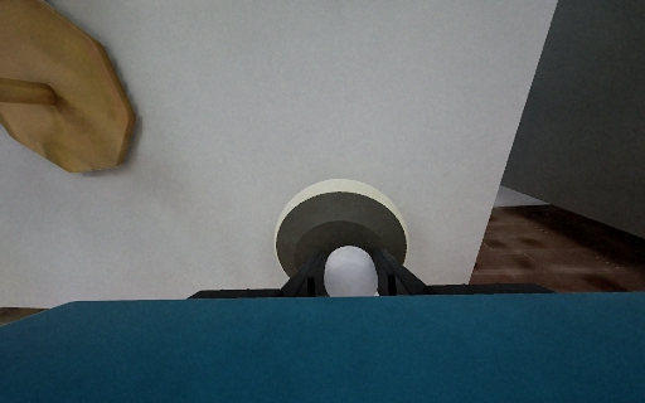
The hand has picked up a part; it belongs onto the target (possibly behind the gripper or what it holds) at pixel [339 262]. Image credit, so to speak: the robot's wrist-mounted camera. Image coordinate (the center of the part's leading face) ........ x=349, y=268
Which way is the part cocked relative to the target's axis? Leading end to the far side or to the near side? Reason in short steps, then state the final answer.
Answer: If it were straight, the part would be seen about 42° from end-on
It's seen about 30° from end-on
Its back end leans 42 - 30 = 12° to the near side, so its leading end points to the far side
Answer: Far side
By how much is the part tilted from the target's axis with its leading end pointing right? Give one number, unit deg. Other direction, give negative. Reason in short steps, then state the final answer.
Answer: Leading end at x=349, y=268
10 mm back along its center line: x=350, y=277
If it were straight, that would be at x=350, y=280
The difference has a component of 0.2 px left
At about 1.69 px/mm, that's 0.2 / 1.69 = 0.1 mm
Its back end leans asin(0.1 / 10) = 1° that way, so its leading end points right
Answer: 1
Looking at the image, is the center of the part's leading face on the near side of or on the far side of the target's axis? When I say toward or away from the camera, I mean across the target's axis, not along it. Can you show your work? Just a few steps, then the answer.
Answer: Leading end at x=349, y=268, target at x=339, y=262
Gap along the axis ≈ 16.5 mm
Pushed straight on, it lands at x=348, y=252
Its miss has a component of 9.5 px to the near side
Scale that way ≈ 1.1 px/mm
Offset = 9.5 / 1.1 = 8.6 mm
Answer: Near side
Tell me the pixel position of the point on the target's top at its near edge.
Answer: x=337, y=219
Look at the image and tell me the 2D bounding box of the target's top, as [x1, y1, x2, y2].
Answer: [293, 219, 388, 296]
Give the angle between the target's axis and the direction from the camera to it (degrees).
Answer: 40
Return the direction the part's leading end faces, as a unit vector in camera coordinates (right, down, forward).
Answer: [0.10, -0.18, 0.98]
